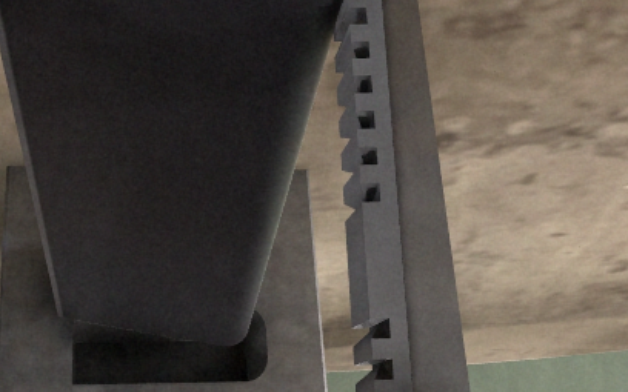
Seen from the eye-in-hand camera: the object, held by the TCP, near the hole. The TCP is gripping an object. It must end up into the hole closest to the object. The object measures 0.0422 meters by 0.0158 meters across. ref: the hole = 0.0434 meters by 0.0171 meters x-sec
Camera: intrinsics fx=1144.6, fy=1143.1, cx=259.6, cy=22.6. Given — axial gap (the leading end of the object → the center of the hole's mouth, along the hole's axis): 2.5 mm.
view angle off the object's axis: 17°
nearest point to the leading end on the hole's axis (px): (172, 341)
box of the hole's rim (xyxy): [71, 305, 269, 384]
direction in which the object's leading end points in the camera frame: [-0.09, 0.51, 0.86]
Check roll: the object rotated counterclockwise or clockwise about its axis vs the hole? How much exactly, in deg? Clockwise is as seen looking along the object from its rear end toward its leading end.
clockwise, 12°
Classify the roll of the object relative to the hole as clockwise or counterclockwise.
clockwise
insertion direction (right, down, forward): [-0.16, 0.51, 0.84]
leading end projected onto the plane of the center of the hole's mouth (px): (157, 302)
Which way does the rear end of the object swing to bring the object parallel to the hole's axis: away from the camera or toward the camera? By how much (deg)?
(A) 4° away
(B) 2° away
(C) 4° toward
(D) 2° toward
B
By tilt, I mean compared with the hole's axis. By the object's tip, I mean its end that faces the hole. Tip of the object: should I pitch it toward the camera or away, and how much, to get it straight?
Toward, 2°
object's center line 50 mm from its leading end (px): (162, 218)
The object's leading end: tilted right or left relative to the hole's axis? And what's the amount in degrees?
right, 4°
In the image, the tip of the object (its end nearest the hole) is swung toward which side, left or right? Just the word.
right
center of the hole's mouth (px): (171, 344)
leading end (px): (158, 298)
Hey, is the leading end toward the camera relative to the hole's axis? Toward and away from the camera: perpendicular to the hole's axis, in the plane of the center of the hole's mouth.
no
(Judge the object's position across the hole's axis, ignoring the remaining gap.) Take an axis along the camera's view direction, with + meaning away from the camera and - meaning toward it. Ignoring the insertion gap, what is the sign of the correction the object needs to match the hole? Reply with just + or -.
-
